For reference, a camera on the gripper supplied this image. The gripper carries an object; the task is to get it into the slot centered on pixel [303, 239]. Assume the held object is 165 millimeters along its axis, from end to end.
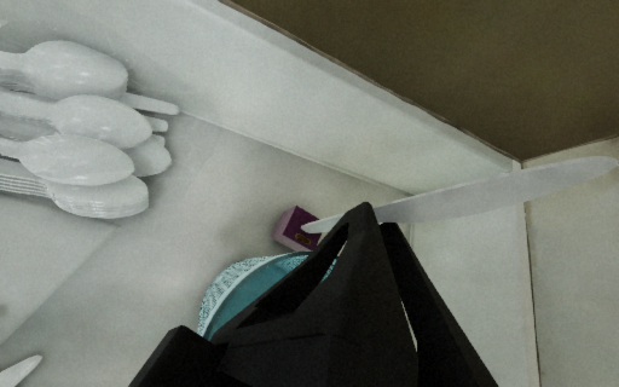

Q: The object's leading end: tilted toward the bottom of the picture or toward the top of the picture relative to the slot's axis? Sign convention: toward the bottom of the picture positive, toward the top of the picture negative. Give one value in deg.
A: -1
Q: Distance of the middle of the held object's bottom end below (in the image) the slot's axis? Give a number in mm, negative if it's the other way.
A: -7
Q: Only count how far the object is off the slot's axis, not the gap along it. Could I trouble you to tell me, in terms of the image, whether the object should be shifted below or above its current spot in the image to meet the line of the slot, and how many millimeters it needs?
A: Below, 7 mm
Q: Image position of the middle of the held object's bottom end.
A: (304, 229)
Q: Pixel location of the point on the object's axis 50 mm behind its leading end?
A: (336, 223)
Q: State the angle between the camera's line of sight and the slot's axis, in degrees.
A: 23 deg
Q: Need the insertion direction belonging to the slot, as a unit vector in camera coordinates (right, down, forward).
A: [-0.41, 0.21, 0.89]
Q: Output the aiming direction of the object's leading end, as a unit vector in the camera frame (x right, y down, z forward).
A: [-0.40, 0.20, 0.89]
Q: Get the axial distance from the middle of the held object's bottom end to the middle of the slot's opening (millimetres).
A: 1 mm
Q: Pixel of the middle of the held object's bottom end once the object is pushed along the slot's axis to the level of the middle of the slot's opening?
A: (304, 229)
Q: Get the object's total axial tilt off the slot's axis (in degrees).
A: 1 deg
